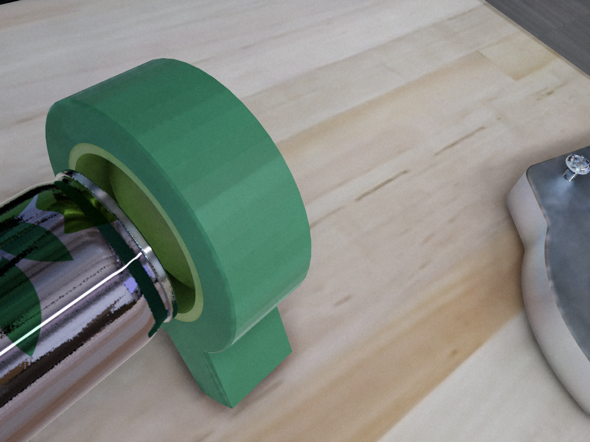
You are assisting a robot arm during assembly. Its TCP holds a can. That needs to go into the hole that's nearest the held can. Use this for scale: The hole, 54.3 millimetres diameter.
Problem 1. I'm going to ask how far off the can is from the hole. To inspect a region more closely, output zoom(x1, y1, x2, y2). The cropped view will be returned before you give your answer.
zoom(0, 80, 290, 370)
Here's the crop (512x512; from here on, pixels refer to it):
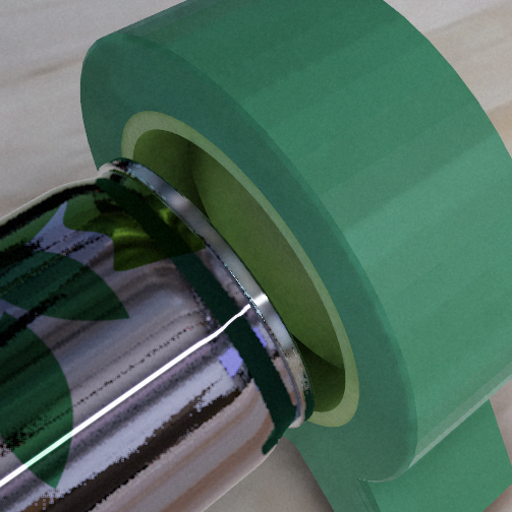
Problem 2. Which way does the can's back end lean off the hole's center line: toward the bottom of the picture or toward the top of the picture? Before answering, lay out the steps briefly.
Leading end at x=210, y=293
30 mm back along its center line: x=42, y=410
If it were straight, that would be at x=38, y=403
The difference has a component of 8.1 px toward the bottom of the picture
At about 6.9 px/mm, that's 8.1 / 6.9 = 1.2 mm
Its back end leans asin(1.2 / 30) = 2° that way, so its leading end points toward the top of the picture
Answer: down
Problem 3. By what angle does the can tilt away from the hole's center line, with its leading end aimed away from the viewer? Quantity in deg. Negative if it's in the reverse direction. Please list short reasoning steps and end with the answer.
If it were straight, the can would be seen about 72° from end-on
It's seen about 76° from end-on
Its back end leans 76 - 72 = 4° away from the viewer, so its leading end points toward the viewer
Answer: -4
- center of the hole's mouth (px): x=234, y=277
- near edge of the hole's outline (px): x=288, y=243
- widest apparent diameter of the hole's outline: 335 px
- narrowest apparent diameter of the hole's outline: 112 px
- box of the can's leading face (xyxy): [109, 155, 317, 418]
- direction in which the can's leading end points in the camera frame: [0.67, -0.55, 0.50]
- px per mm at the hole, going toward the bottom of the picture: 6.1
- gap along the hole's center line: 4.8 mm
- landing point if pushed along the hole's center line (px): x=235, y=278
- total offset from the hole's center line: 0.2 mm
